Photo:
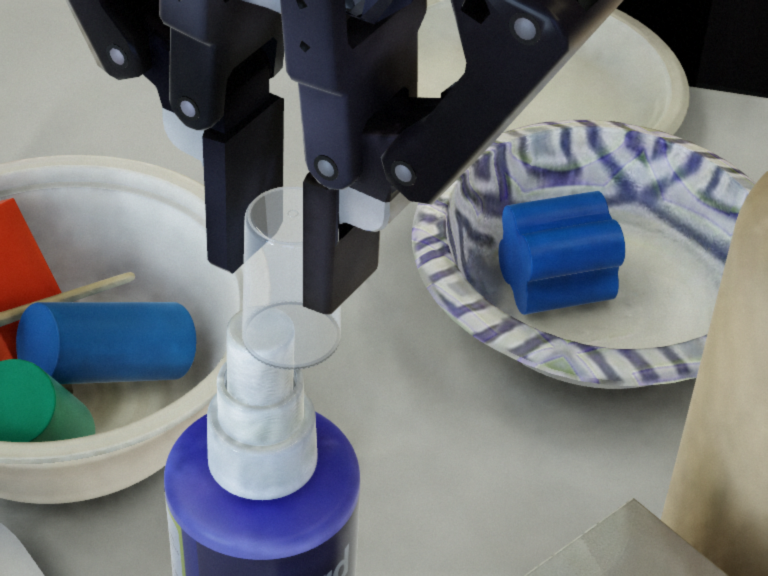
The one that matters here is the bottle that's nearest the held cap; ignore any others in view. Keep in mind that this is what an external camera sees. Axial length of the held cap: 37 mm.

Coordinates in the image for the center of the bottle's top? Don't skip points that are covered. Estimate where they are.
(260, 327)
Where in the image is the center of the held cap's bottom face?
(291, 335)
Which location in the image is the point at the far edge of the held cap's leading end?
(290, 302)
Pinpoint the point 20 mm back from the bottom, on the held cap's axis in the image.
(292, 271)
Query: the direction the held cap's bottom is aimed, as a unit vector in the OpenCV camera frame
[-0.05, 0.74, 0.67]
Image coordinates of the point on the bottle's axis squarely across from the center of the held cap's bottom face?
(260, 324)
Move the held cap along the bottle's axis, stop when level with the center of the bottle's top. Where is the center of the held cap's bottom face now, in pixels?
(291, 337)
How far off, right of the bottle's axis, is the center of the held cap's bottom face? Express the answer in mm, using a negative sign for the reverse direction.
7
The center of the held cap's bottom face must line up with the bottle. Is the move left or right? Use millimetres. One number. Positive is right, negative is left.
-7
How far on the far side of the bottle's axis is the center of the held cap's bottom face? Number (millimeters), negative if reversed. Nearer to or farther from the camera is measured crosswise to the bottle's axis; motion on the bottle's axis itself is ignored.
-4
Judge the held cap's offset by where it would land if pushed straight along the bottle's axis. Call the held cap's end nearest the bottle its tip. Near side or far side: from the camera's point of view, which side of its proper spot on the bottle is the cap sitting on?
Near side
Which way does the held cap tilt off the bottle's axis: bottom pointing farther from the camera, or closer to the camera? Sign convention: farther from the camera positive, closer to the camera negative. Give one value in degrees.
-1
